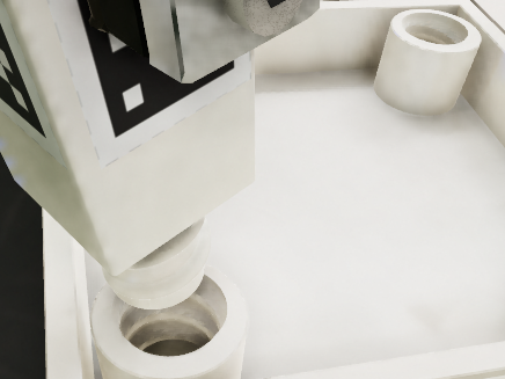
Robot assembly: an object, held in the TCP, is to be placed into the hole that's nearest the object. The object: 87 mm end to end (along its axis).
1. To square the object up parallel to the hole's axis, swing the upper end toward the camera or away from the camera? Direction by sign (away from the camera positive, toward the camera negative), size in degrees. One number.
4

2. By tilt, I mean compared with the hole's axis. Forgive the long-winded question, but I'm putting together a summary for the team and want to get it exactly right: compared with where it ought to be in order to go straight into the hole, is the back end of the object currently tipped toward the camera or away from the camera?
Toward

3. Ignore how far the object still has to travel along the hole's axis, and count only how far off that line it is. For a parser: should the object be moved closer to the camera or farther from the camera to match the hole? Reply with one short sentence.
It should be moved closer to the camera.

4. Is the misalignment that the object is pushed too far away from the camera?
Yes
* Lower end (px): (157, 273)
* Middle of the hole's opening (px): (171, 308)
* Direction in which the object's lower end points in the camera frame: [0.04, 0.52, 0.85]
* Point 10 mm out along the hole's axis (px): (169, 275)
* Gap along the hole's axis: 2.7 mm
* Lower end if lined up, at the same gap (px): (170, 300)
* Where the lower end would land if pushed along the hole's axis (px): (158, 281)
